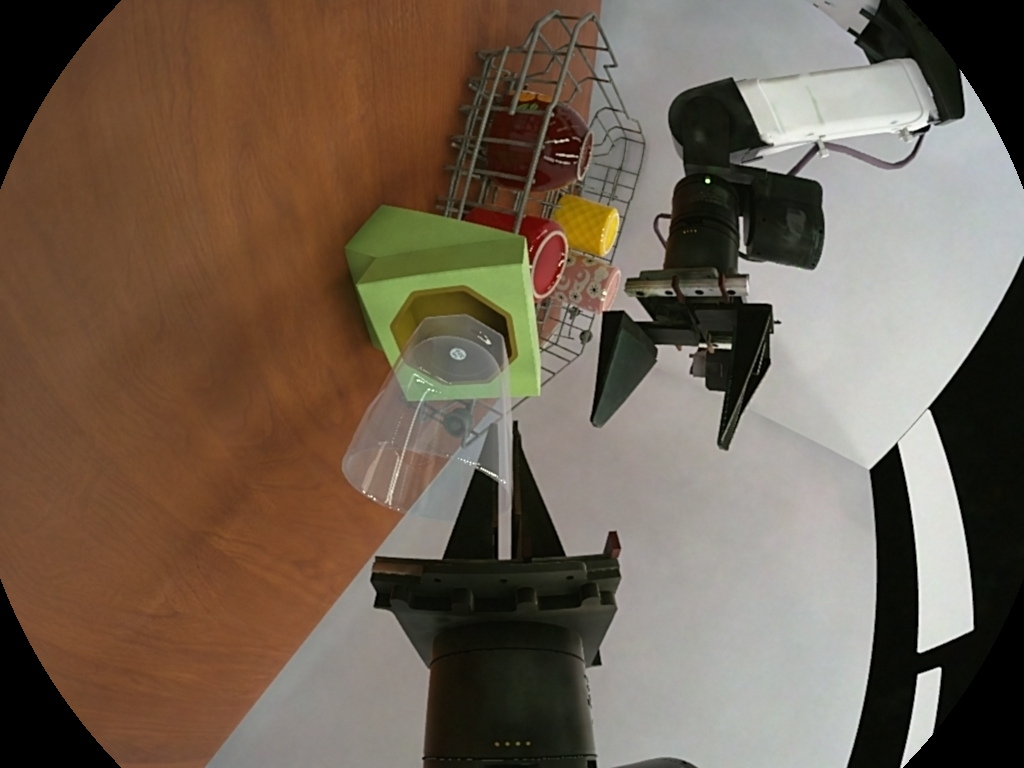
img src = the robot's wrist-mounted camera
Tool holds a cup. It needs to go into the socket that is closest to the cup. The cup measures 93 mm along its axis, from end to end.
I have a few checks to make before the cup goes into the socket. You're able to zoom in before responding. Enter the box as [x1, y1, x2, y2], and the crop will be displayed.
[240, 230, 580, 570]
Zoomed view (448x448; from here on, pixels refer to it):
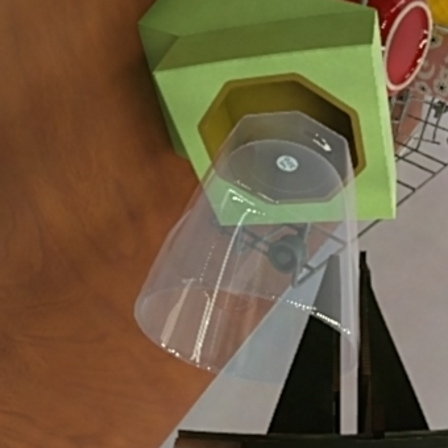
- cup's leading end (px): (287, 160)
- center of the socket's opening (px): (281, 146)
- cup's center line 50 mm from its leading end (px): (267, 248)
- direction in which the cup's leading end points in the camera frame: [0.08, -0.76, 0.64]
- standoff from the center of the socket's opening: 9.2 mm
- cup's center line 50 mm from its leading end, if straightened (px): (267, 242)
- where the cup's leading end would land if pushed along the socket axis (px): (291, 148)
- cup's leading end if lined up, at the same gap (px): (277, 158)

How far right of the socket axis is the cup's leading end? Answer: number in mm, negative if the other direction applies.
4.9

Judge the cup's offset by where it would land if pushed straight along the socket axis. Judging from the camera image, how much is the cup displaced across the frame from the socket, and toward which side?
4.9 mm toward the right

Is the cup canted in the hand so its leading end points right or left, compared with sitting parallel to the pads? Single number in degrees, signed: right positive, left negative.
6.2

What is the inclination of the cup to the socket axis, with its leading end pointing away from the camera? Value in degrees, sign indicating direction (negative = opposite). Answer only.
-4.3

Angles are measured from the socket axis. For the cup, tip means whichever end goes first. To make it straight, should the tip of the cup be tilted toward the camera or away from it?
The tip should be tilted 4.3° away from the camera.
